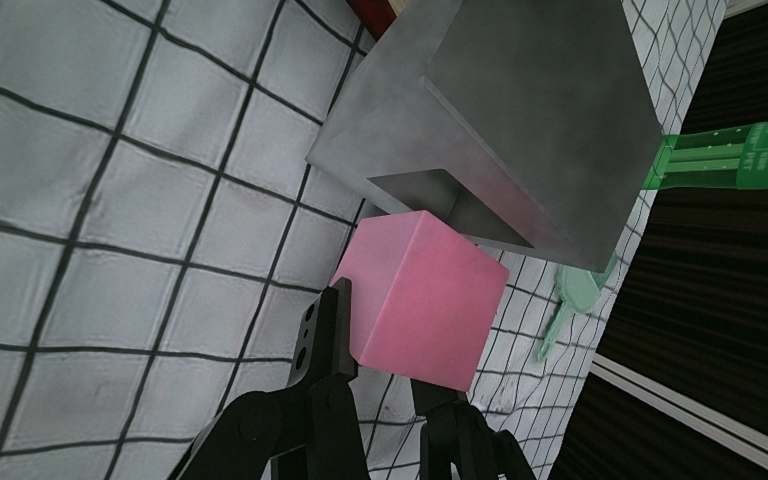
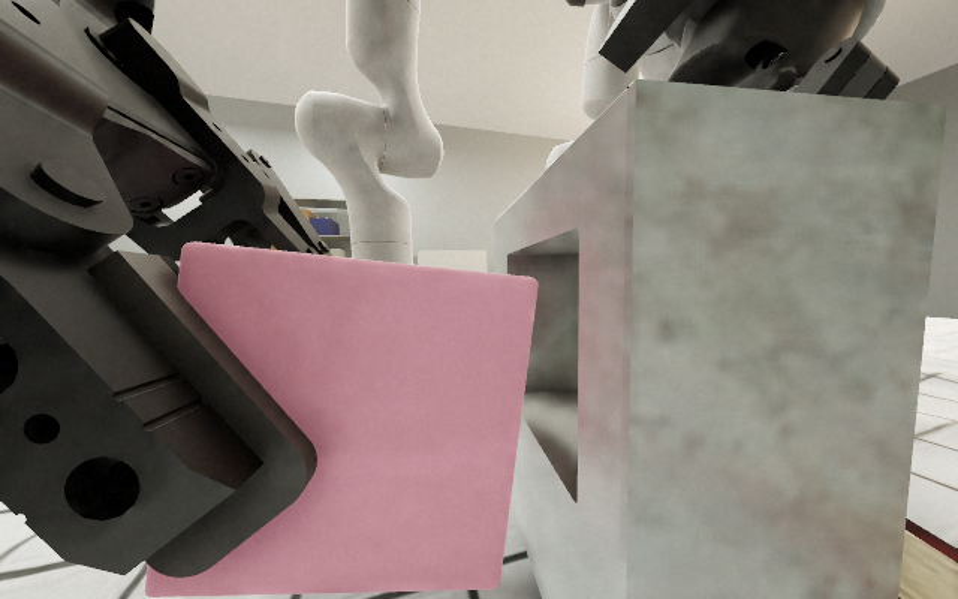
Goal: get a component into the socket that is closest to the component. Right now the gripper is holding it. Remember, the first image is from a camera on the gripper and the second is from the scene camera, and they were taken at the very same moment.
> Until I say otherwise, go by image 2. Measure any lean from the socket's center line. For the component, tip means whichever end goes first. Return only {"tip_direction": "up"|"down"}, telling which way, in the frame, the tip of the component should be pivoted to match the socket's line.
{"tip_direction": "up"}

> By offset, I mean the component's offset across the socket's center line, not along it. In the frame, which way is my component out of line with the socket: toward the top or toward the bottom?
bottom

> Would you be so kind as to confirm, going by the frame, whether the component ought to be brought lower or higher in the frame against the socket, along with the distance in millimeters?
Higher, 10.4 mm

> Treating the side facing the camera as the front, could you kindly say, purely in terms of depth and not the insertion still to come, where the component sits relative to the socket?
In front of it

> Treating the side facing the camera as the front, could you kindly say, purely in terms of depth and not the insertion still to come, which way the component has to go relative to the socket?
Toward the back
